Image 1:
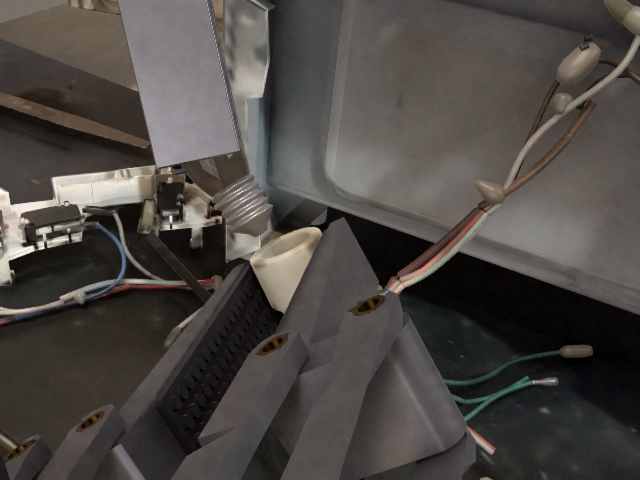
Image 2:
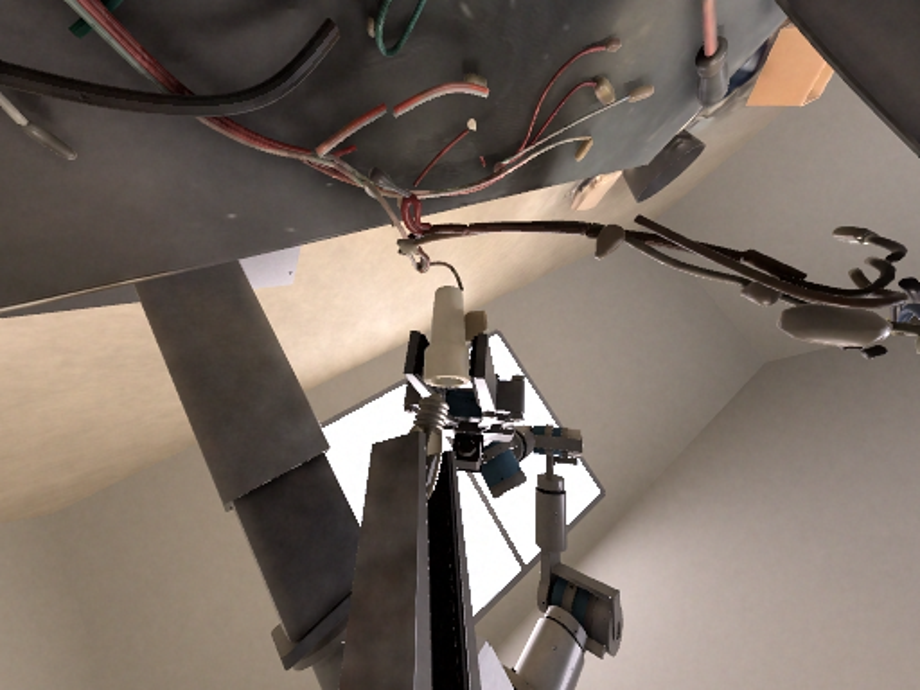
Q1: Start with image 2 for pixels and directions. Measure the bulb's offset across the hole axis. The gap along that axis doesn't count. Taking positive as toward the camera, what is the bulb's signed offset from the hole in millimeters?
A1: -1.6 mm
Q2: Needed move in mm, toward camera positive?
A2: 1.6 mm
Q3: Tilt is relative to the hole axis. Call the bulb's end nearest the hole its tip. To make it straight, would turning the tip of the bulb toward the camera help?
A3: Yes
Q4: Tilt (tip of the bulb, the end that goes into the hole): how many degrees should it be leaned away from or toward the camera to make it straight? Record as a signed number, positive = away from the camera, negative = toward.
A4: -7°
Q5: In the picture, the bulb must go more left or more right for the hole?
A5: More right
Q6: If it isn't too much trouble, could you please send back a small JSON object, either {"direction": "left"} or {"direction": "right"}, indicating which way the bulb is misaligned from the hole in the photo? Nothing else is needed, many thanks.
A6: {"direction": "left"}
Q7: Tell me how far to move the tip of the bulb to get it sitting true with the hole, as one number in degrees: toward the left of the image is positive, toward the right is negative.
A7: 12°
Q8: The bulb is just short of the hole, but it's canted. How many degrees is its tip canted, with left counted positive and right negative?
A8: -12°
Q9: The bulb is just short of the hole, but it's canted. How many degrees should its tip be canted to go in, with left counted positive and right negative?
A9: +12°
